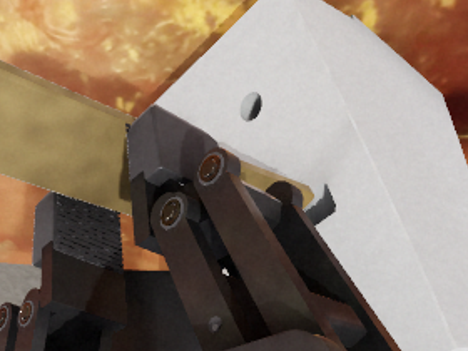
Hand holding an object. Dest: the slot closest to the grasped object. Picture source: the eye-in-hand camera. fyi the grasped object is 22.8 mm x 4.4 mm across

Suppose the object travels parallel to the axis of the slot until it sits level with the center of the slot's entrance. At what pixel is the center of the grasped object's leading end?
(289, 220)
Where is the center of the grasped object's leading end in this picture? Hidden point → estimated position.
(285, 219)
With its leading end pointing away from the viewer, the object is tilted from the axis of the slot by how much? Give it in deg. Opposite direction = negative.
0
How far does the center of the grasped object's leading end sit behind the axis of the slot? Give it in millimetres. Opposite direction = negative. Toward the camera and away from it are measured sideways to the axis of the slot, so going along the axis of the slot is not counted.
1.8
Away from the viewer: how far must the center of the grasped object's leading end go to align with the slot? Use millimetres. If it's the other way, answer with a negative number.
-1.8
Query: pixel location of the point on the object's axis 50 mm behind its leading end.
(139, 171)
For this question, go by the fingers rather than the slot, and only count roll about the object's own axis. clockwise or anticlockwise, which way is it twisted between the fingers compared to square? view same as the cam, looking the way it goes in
anticlockwise
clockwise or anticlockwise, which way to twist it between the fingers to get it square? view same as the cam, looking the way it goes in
clockwise
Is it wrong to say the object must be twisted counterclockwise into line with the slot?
Yes
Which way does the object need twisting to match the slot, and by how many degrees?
Clockwise, 11°
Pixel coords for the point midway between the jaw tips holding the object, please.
(122, 160)
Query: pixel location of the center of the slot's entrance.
(293, 222)
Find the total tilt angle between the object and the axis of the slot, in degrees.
3°
